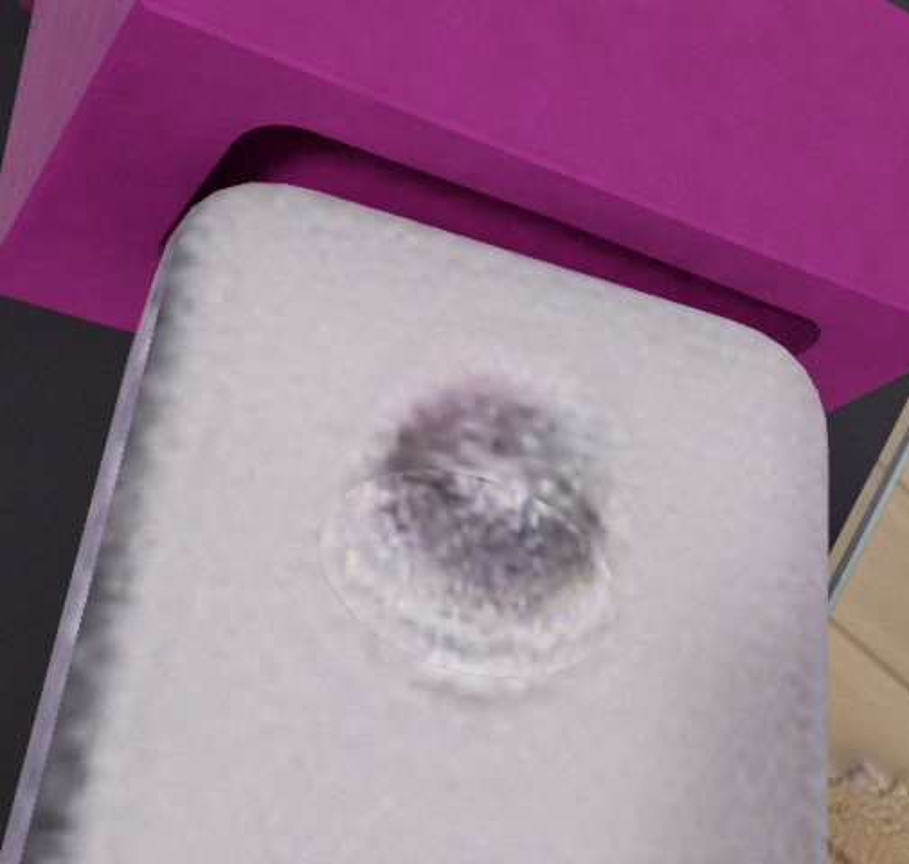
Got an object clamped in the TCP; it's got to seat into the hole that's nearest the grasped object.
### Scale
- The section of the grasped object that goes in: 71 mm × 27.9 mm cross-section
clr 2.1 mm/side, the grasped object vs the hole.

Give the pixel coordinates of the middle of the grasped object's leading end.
(490, 300)
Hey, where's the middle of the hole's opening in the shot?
(501, 298)
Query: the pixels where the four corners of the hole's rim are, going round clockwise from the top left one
(259, 106), (845, 329), (666, 428), (141, 265)
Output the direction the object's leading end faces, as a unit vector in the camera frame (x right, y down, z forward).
[0.14, -0.89, 0.42]
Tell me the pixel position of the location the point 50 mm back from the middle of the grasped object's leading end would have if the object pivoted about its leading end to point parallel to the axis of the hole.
(488, 764)
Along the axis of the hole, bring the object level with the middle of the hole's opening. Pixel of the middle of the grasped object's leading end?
(490, 265)
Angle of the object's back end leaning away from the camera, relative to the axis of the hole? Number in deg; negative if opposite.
0
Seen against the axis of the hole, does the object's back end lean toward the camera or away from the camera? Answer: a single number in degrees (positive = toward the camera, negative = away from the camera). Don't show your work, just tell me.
0
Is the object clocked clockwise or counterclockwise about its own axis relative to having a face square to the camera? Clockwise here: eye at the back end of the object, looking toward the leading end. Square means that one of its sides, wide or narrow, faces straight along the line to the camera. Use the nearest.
Clockwise
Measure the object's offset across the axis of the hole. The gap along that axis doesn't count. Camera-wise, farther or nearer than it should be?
Nearer
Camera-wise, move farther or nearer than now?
Farther
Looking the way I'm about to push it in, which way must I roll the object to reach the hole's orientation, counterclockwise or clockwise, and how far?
Clockwise, 11°.
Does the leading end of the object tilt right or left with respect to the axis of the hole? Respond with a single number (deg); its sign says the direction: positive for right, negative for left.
6
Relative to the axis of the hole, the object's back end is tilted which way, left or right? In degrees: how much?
Left, 6 degrees
